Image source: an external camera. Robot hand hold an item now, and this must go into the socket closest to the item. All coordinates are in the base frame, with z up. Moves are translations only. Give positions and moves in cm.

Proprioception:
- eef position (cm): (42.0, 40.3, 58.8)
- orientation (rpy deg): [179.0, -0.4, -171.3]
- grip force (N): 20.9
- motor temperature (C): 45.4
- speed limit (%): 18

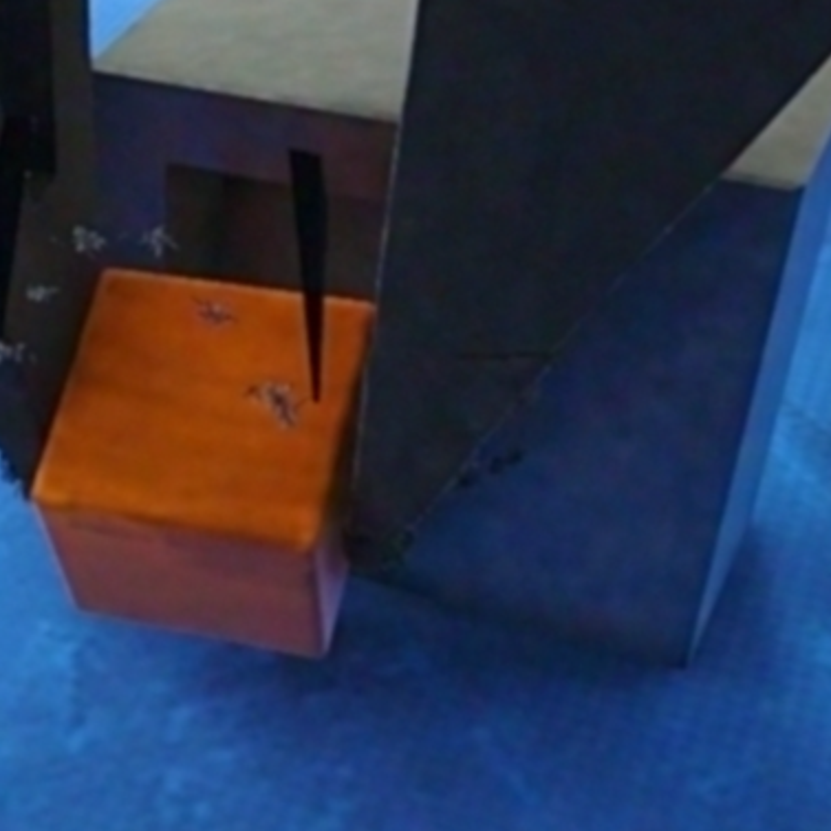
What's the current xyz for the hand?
(42.0, 40.3, 58.8)

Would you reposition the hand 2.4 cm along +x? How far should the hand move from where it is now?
(2.4, 0.0, 0.0)
